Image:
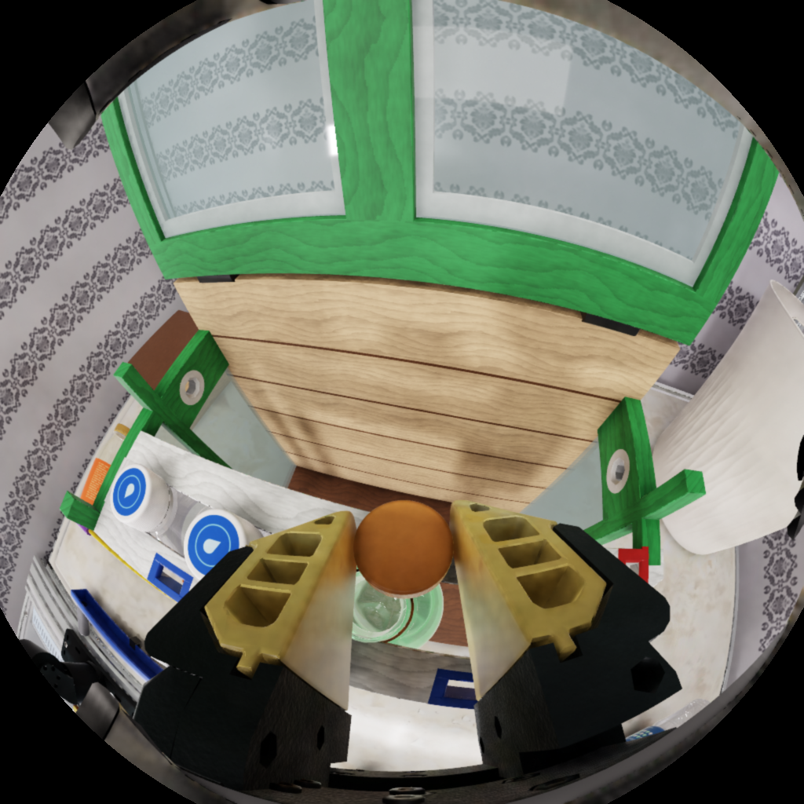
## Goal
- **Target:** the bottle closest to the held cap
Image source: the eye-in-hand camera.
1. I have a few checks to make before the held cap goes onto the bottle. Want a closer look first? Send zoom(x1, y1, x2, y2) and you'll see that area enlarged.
zoom(210, 400, 520, 710)
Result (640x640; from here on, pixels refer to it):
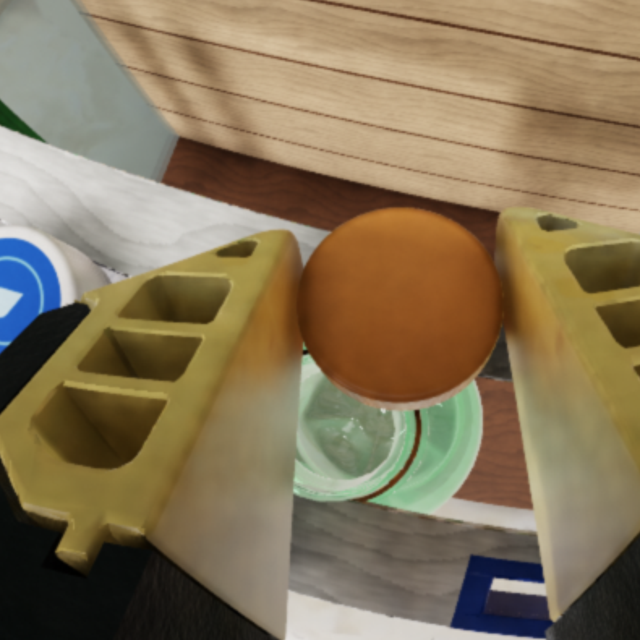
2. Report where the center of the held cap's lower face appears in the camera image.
(401, 318)
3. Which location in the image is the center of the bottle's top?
(324, 427)
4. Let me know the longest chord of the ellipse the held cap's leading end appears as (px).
192
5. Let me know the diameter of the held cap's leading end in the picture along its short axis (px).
179
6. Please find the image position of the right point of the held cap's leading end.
(497, 315)
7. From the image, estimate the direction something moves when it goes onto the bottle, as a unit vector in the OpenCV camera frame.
[0.03, 0.58, 0.82]
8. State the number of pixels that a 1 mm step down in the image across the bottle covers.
6.0
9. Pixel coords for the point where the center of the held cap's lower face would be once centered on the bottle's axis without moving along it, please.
(322, 428)
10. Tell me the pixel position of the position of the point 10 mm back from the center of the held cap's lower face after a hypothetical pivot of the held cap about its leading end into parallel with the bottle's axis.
(399, 309)
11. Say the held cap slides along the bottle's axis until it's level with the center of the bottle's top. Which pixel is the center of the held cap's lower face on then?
(401, 320)
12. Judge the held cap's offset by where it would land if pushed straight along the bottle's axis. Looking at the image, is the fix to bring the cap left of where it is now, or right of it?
The fix is to bring it left.
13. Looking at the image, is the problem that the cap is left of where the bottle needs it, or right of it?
It's right of it.
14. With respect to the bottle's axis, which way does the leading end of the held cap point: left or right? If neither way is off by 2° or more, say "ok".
ok
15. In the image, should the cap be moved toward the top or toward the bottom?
Bottom
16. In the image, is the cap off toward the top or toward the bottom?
Top
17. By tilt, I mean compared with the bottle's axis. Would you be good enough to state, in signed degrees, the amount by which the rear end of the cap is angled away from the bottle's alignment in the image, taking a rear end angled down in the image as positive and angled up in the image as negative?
-5°
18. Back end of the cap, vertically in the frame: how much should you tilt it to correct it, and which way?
5°, down
